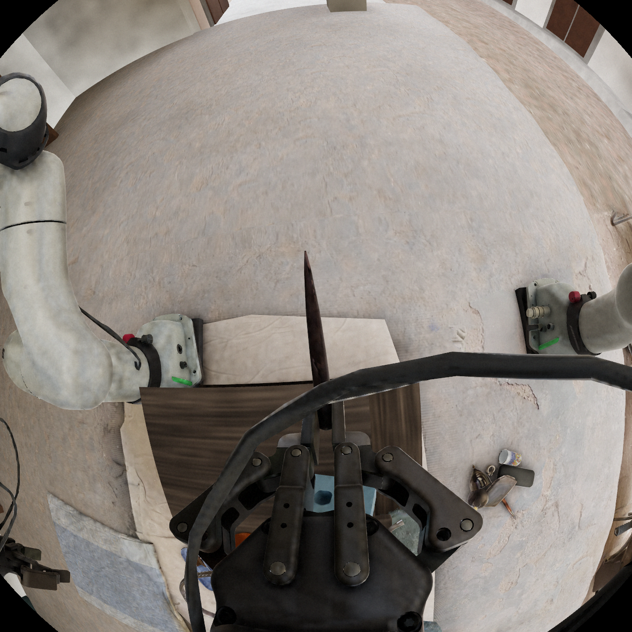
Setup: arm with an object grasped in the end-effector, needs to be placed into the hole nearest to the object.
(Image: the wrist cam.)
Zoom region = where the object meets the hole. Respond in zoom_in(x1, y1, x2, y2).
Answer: zoom_in(220, 300, 430, 510)
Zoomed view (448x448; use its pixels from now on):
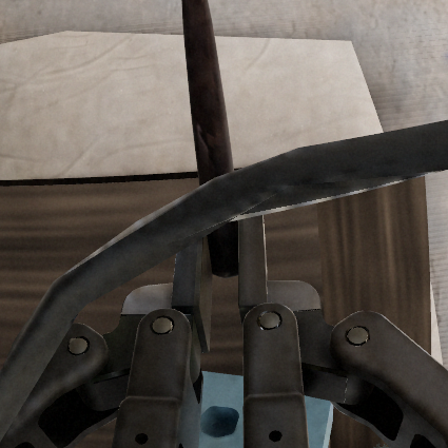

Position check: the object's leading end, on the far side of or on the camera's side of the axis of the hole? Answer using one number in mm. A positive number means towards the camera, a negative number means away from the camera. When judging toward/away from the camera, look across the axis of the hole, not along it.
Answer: 2.0

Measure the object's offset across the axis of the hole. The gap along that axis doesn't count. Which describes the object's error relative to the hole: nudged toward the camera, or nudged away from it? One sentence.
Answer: It's nudged toward the camera.

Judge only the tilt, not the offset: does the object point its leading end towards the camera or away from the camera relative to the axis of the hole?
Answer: away

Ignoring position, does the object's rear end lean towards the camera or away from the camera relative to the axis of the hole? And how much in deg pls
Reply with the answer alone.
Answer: towards, 10°

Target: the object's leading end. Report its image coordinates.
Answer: [228, 264]

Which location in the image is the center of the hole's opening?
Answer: [219, 420]

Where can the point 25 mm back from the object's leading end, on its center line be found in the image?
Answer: [220, 202]

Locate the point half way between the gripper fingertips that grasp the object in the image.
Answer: [224, 223]

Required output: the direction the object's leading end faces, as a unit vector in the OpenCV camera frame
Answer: [0.11, 0.89, 0.44]

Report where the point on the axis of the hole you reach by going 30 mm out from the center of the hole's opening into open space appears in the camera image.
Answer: [210, 370]

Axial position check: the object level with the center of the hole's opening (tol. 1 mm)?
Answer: no

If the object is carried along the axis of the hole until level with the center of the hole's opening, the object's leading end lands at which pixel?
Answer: [247, 421]

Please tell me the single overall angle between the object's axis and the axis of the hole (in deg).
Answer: 10°
